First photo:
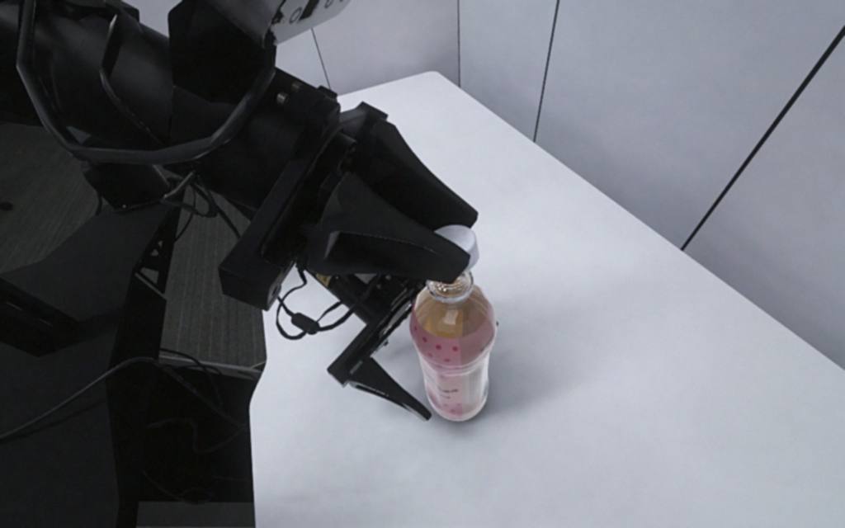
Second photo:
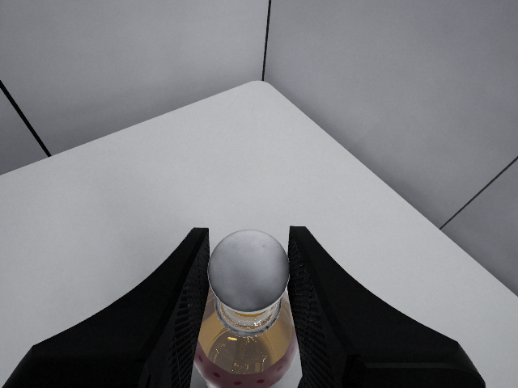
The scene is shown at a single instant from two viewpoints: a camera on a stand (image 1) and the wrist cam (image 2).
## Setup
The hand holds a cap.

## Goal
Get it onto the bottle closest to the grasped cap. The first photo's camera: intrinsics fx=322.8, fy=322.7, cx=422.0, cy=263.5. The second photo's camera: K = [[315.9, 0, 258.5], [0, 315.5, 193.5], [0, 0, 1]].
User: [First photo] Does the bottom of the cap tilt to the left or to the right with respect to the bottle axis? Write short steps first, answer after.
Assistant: Bottom at (453,257)
10 mm back along its center line: (449,244)
If it were straight, that would be at (453,245)
The difference has a component of 3.1 px to the left
At about 1.8 px/mm, that's 3.1 / 1.8 = 1.7 mm
Its rear end leans asin(1.7 / 10) = 10° that way, so its bottom points to the right
=> right
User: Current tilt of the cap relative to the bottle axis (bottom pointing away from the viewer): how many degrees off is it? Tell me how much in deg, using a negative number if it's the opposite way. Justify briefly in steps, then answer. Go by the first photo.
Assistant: Bottom at (453,257)
10 mm back along its center line: (449,244)
If it were straight, that would be at (453,245)
The difference has a component of 1.5 px away from the viewer
At about 1.3 px/mm, that's 1.5 / 1.3 = 1.2 mm
Its rear end leans asin(1.2 / 10) = 7° that way, so its bottom points toward the viewer
=> -7
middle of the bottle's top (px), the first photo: (449,267)
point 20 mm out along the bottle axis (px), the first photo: (448,245)
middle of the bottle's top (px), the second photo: (249,288)
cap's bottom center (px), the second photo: (249,274)
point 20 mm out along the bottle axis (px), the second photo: (252,270)
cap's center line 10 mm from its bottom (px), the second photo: (248,269)
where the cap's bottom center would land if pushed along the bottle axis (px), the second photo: (248,282)
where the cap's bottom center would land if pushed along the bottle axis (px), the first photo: (454,267)
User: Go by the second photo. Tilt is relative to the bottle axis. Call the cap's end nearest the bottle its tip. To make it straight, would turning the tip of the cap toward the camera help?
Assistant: Yes
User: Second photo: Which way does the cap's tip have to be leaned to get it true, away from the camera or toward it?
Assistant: Toward
